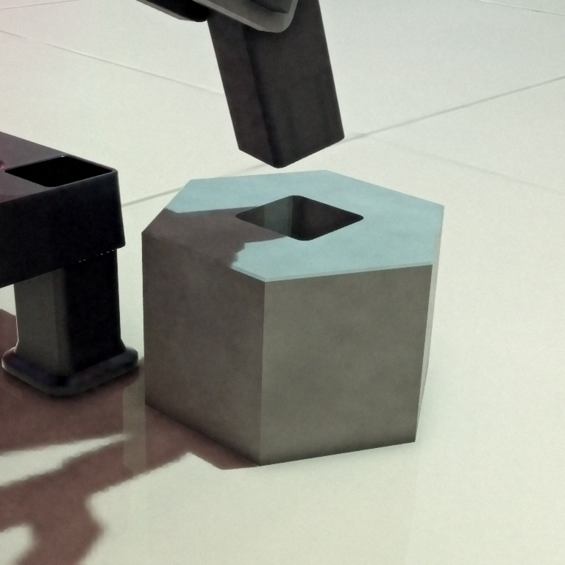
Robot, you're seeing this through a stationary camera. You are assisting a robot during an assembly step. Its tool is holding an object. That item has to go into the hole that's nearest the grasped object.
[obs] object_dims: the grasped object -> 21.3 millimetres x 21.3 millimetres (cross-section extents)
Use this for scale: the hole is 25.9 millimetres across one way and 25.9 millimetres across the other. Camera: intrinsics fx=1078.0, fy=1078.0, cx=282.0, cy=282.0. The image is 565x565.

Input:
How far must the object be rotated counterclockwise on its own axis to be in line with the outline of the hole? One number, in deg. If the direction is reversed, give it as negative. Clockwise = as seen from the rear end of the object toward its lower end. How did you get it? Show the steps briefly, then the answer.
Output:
Across its lower end, its midline runs from [256, 159] to [324, 128]
Matched to the hole, that would run from [263, 161] to [317, 125]
So it's rolled about 16° clockwise
So: +16
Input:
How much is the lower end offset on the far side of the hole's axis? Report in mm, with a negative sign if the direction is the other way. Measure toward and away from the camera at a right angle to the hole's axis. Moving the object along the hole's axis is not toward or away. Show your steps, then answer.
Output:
Lower end at [291, 143], hole at [299, 216]
Gap along the axis ≈ 21.2 mm
Pushed straight in, it lands at [288, 221]
Its miss has a component of 4.7 px toward the camera
Scale that way ≈ 1.33 px/mm
Offset = 4.7 / 1.33 = 3.5 mm
So: -3.5
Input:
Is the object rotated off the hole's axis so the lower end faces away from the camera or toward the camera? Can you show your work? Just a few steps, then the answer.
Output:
If it were straight, the object would be seen about 73° from end-on
It's seen about 66° from end-on
Its rear end leans 73 - 66 = 7° toward the camera, so its lower end points away from the camera
So: away
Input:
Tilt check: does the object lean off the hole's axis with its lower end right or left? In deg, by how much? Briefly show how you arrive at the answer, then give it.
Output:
Lower end at [291, 143]
20 mm back along its center line: [275, 70]
If it were straight, that would be at [294, 65]
The difference has a component of 18.7 px left
At about 4.05 px/mm, that's 18.7 / 4.05 = 4.6 mm
Its rear end leans asin(4.6 / 20) = 13° that way, so its lower end points right
So: right, 13°
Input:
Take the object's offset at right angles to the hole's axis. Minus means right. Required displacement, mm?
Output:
-3.0 mm
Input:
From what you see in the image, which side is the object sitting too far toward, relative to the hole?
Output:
The left
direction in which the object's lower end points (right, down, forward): [0.20, 0.84, 0.51]
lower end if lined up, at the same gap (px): [303, 140]
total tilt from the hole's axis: 15°
